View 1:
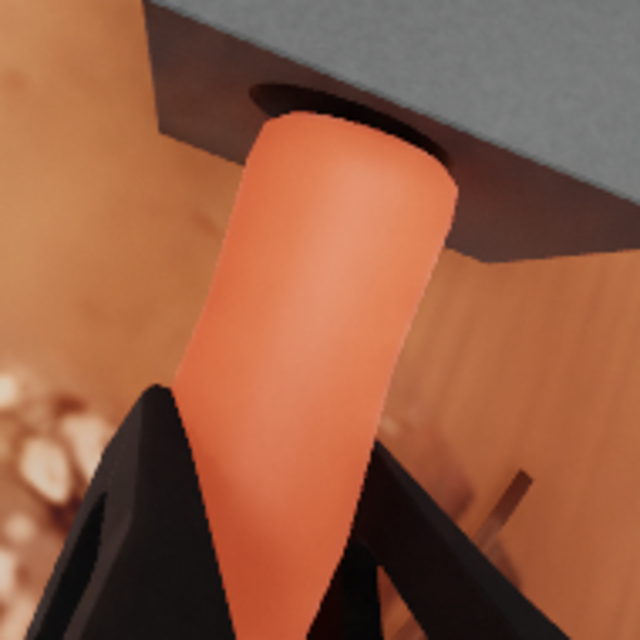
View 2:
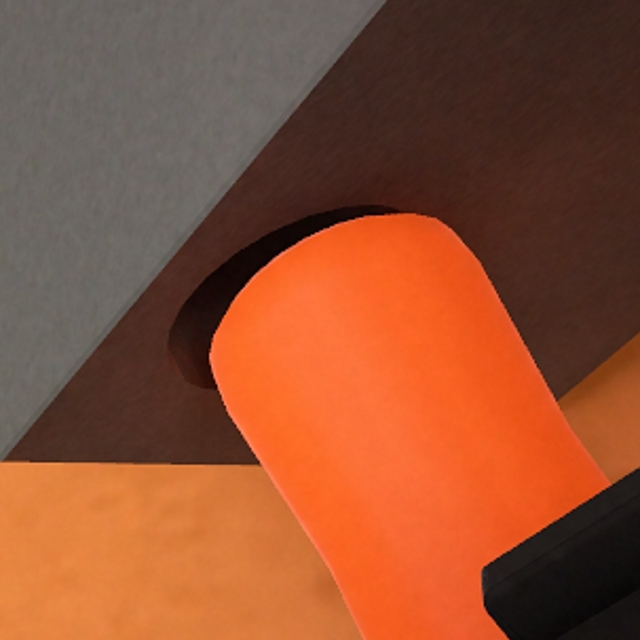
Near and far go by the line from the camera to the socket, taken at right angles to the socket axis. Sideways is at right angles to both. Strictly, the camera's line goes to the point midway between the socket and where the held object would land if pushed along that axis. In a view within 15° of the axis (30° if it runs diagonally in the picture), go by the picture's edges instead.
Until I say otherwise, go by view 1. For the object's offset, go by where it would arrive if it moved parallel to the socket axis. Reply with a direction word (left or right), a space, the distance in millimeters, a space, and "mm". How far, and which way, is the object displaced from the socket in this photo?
right 3.0 mm
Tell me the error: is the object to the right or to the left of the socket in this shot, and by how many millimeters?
To the right, 3.0 millimeters
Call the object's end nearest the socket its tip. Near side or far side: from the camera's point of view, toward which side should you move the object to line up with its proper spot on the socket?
Near side
